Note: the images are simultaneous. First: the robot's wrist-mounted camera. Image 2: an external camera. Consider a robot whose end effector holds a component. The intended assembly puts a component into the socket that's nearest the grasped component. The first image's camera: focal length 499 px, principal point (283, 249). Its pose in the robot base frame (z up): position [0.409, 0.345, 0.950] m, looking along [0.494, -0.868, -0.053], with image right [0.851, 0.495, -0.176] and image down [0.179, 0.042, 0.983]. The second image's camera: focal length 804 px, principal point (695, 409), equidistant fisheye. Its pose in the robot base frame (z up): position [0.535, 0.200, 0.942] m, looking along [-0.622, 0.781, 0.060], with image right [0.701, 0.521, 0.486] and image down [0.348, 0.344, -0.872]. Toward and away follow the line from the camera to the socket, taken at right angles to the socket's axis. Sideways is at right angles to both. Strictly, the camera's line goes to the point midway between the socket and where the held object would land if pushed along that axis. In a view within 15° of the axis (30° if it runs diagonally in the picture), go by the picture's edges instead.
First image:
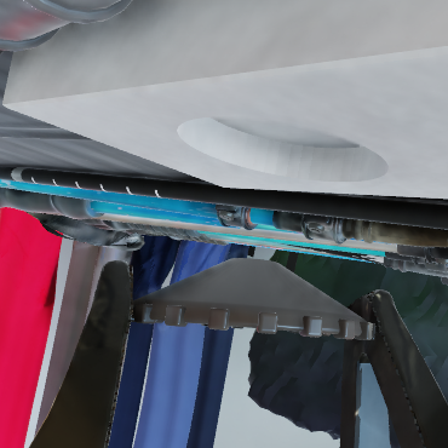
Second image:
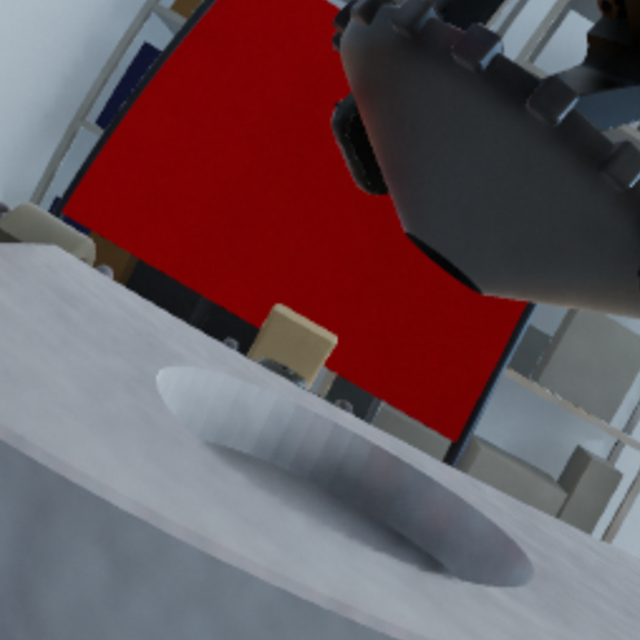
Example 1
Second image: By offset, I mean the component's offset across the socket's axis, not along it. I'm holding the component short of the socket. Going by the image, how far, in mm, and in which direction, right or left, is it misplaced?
1.6 mm, left
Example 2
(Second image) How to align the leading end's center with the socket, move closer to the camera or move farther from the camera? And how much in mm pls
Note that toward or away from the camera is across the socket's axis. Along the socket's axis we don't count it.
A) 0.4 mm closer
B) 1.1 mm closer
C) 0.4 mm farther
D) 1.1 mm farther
B
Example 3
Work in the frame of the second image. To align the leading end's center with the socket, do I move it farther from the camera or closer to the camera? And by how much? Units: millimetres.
Closer, 1.1 mm
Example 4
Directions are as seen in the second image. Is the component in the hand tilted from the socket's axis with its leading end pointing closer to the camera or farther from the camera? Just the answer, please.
Closer
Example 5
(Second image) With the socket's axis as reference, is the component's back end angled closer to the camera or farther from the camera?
Farther
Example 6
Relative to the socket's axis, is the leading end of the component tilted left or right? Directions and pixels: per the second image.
Left
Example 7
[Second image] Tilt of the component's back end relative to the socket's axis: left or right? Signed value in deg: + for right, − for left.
8
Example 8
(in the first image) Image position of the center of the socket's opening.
(282, 154)
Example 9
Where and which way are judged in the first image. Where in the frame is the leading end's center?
(254, 261)
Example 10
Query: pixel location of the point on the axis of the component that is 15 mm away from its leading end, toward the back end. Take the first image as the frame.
(248, 330)
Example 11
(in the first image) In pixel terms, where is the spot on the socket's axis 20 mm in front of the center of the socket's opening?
(267, 242)
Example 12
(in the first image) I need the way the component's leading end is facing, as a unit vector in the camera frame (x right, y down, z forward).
[0.08, -0.98, 0.16]
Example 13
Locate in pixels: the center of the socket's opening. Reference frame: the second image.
(348, 470)
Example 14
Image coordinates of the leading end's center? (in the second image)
(443, 263)
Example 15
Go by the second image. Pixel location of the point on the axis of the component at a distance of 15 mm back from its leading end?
(527, 160)
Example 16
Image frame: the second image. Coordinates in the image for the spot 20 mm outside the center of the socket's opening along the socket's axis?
(434, 308)
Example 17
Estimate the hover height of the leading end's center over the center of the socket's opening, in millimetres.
24.7 mm
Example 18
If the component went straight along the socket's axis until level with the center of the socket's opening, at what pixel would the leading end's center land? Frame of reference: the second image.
(336, 461)
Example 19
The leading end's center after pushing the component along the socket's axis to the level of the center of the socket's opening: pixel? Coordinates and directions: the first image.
(274, 153)
